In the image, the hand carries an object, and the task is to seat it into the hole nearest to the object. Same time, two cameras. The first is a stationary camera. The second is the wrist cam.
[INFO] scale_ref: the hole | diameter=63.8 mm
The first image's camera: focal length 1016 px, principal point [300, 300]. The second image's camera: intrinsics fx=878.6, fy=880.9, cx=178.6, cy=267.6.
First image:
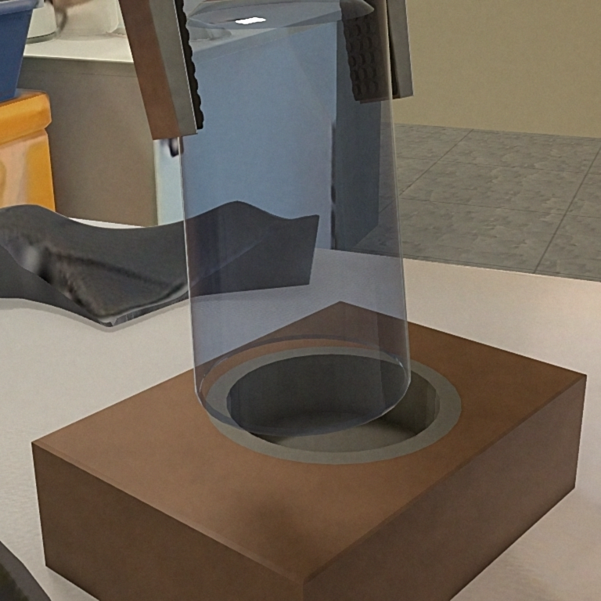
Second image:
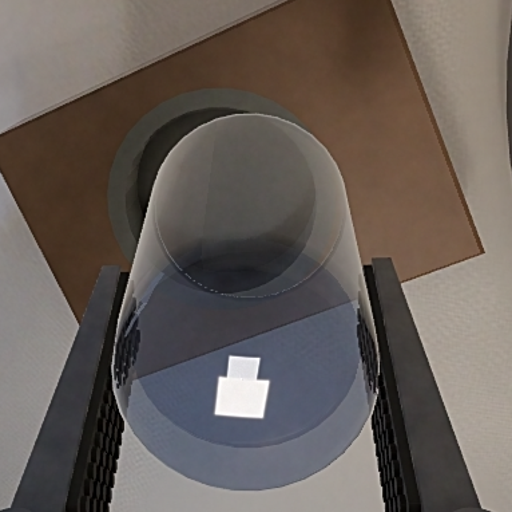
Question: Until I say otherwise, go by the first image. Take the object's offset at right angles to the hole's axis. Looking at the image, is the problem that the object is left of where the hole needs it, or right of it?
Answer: It's left of it.
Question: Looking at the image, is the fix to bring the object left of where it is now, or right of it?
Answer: The fix is to bring it right.
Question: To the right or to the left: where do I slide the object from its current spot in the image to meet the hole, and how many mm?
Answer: To the right, 9 mm
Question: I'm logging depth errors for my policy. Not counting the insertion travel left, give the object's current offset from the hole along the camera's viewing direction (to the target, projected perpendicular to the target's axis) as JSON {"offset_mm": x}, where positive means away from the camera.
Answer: {"offset_mm": -5}
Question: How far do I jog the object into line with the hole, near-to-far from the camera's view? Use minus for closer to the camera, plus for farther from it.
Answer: +5 mm
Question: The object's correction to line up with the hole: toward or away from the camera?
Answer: Away
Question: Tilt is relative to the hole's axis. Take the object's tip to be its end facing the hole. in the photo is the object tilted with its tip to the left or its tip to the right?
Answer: right
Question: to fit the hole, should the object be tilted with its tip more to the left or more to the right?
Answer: left
